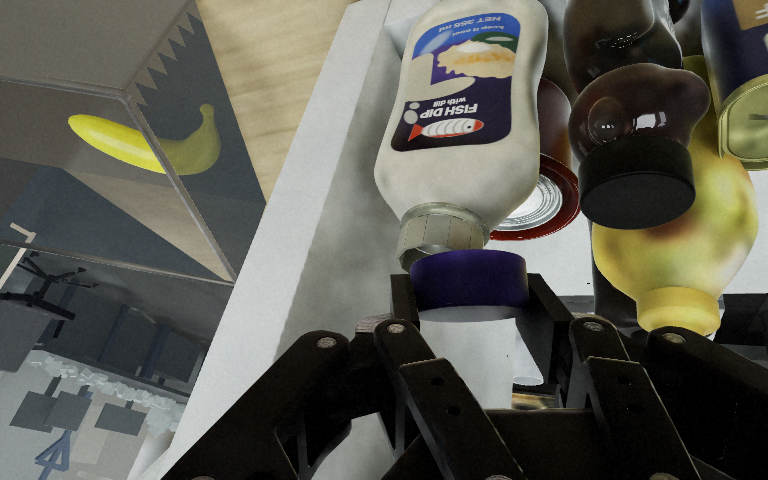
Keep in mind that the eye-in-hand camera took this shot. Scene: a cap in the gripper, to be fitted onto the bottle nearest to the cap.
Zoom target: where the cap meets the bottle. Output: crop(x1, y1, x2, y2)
crop(350, 110, 630, 390)
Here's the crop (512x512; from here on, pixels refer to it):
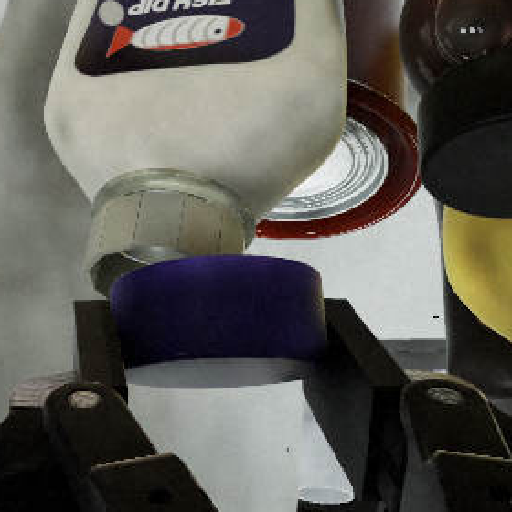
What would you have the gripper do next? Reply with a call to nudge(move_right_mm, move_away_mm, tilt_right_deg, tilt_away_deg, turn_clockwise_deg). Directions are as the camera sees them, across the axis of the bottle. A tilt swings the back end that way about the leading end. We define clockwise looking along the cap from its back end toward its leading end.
nudge(-10.4, 26.7, -11, -13, 0)
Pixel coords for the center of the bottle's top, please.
[160, 286]
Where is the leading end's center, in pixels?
[211, 283]
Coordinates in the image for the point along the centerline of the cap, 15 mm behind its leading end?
[217, 360]
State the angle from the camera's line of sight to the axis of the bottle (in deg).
62.7°
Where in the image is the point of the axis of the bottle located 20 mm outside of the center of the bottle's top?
[148, 367]
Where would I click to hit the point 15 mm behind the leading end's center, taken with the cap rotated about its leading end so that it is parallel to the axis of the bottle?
[203, 354]
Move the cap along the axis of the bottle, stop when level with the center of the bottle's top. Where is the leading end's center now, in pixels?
[217, 232]
